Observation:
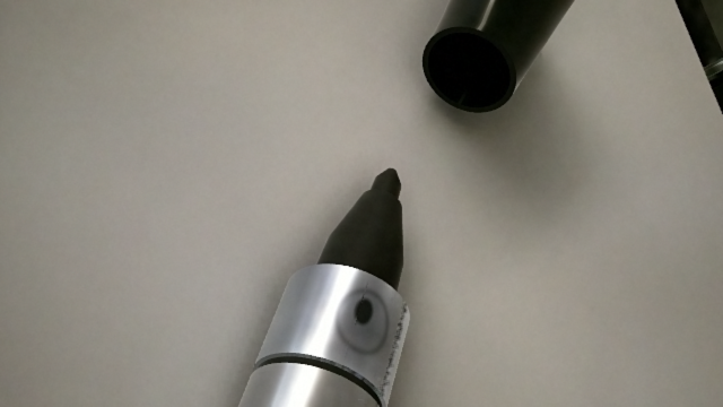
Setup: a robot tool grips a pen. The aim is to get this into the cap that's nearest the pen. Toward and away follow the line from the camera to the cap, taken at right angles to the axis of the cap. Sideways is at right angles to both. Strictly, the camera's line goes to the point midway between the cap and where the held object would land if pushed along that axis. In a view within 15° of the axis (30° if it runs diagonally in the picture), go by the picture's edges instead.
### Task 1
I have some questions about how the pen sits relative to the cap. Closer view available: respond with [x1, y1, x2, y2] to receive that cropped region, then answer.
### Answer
[220, 0, 590, 370]
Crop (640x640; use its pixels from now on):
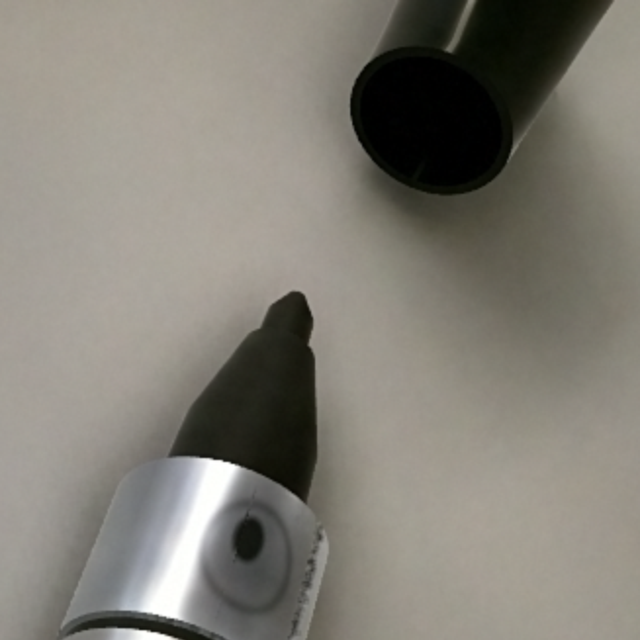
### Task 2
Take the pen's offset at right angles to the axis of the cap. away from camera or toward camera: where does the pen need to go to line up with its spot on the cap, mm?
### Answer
toward camera, 4 mm
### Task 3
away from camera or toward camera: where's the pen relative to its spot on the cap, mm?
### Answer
away from camera, 4 mm
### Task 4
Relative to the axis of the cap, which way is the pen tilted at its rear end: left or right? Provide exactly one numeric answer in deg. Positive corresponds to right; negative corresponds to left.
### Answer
+11
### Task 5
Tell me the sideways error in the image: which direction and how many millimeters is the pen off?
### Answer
Left, 1 mm
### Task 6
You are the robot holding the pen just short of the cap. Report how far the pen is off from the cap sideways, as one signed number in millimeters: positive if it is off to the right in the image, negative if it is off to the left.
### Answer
-1 mm
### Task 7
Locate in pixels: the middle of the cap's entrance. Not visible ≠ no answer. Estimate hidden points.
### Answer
(429, 123)
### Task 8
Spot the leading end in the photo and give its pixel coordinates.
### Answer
(297, 295)
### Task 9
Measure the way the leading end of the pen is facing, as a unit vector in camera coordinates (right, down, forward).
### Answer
[0.25, -0.71, 0.65]
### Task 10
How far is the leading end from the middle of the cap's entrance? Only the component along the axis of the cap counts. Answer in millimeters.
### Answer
23 mm
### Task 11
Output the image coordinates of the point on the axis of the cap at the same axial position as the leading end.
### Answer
(330, 278)
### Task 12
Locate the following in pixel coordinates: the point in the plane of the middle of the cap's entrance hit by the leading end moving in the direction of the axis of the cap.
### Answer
(398, 142)
